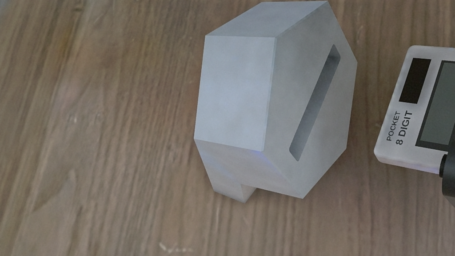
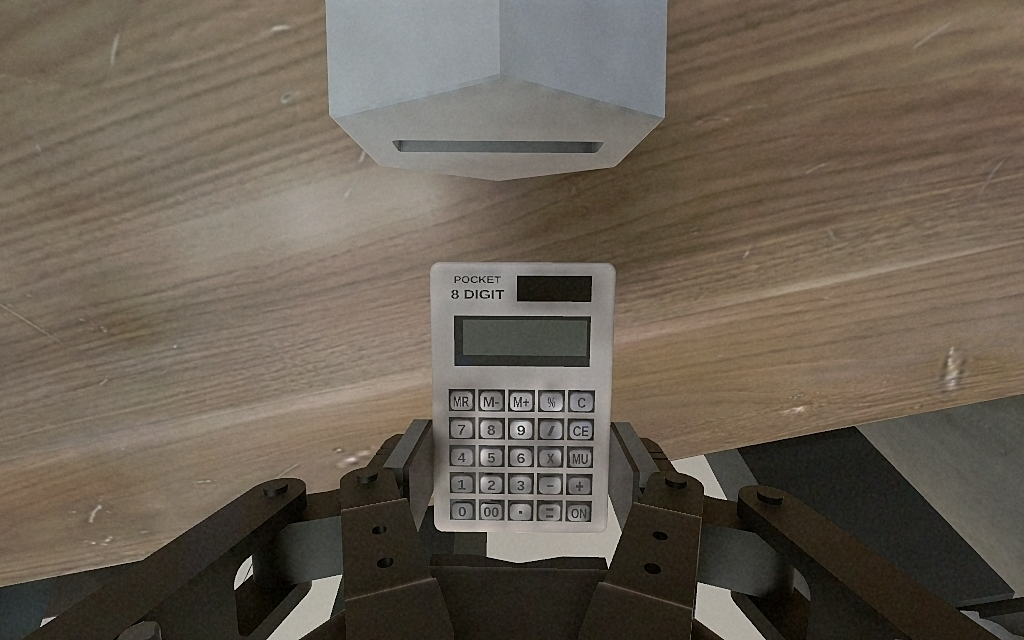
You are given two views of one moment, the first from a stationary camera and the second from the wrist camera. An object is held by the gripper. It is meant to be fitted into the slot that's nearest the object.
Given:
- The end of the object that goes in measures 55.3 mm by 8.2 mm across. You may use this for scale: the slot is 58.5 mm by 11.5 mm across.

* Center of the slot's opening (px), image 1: (316, 101)
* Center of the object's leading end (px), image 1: (392, 101)
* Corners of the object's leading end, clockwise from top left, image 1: (408, 44), (412, 54), (376, 161), (371, 153)
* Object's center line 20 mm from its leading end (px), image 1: (440, 107)
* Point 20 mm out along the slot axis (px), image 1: (357, 105)
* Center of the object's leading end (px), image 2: (522, 262)
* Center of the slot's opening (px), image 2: (498, 146)
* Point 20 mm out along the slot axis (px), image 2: (498, 218)
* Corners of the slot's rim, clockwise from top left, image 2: (390, 140), (605, 141), (596, 153), (399, 151)
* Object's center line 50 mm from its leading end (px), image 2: (521, 422)
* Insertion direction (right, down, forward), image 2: [0.00, -1.00, -0.08]
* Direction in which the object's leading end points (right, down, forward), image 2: [0.00, -0.99, -0.12]
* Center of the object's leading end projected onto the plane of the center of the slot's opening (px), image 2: (522, 152)
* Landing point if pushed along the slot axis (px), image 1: (325, 94)
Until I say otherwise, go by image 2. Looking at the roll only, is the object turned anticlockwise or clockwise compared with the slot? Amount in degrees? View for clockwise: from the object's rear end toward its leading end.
Anticlockwise, 3°
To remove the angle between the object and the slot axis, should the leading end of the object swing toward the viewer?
No
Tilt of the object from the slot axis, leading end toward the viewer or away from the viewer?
Toward
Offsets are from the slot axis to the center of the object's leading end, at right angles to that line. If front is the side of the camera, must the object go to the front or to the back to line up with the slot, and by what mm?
To the front, 5.6 mm.
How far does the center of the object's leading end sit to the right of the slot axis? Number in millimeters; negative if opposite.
7.0
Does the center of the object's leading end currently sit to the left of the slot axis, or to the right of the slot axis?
Right
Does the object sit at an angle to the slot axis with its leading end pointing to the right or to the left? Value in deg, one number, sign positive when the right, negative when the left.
0
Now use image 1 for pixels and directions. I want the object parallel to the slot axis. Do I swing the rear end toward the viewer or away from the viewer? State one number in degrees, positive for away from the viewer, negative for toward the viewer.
-2
